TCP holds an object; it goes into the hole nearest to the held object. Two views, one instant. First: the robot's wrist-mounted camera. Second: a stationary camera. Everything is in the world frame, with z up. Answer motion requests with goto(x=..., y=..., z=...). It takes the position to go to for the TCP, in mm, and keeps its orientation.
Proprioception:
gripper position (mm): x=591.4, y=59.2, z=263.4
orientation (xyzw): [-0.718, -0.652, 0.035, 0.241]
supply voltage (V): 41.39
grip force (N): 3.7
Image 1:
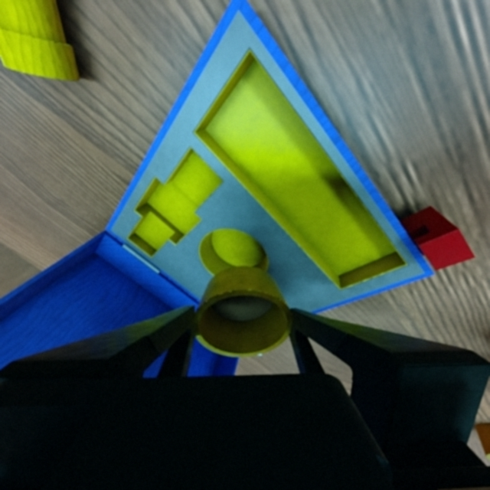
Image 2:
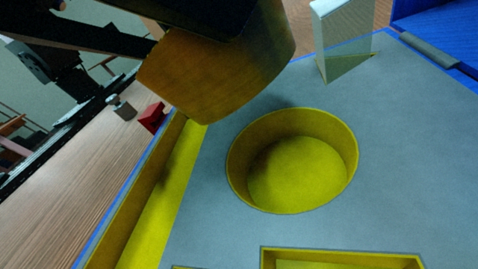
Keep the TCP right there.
goto(x=591.4, y=59.2, z=263.4)
